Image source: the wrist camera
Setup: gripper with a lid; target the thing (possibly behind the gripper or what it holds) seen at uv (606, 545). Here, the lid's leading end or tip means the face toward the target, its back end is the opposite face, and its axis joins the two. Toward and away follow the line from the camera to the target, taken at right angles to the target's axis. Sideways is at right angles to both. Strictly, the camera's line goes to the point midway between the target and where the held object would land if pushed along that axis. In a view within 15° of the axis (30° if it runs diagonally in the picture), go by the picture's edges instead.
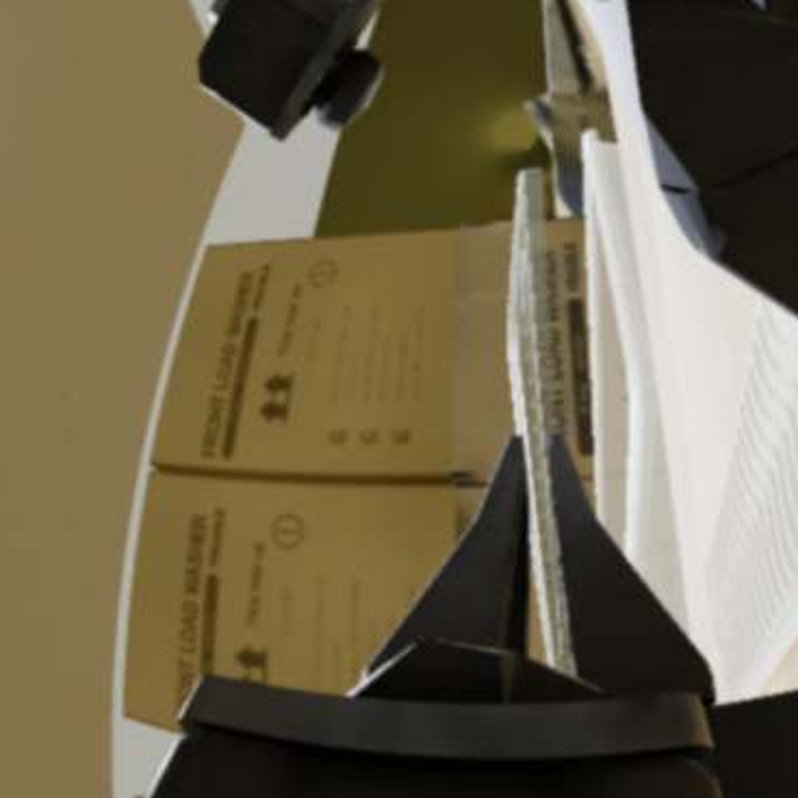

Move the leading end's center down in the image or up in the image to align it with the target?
down
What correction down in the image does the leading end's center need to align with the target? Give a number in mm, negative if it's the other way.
+4.8
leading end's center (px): (564, 537)
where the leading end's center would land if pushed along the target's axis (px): (603, 534)
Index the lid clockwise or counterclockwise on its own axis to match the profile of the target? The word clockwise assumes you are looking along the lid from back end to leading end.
clockwise
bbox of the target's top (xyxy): [583, 121, 632, 756]
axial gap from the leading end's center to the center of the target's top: 16.4 mm
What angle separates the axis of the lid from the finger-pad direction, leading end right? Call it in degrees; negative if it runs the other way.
+90
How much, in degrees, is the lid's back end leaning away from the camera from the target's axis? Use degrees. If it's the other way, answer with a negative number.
-1
